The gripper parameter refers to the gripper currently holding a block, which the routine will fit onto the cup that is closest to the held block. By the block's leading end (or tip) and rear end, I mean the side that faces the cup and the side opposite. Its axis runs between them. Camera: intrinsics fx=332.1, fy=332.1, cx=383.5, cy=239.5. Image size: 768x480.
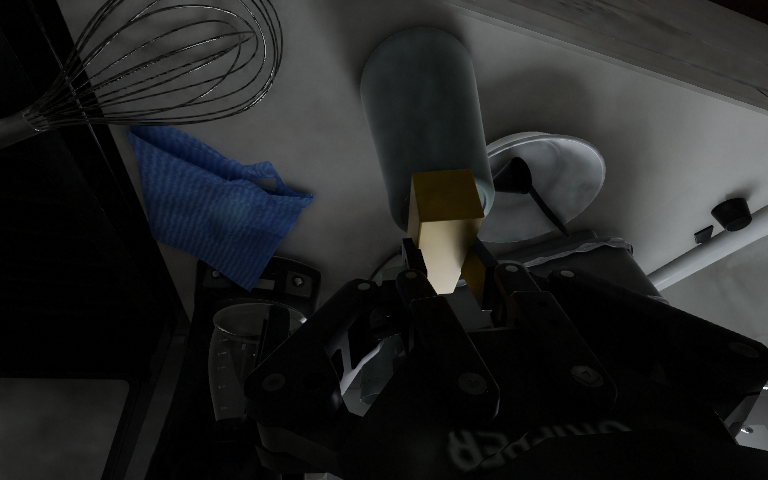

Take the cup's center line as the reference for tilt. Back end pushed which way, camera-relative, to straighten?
Toward the camera.

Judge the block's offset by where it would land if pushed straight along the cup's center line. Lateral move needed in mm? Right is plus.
7.0 mm

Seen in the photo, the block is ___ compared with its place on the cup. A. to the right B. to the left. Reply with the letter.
B
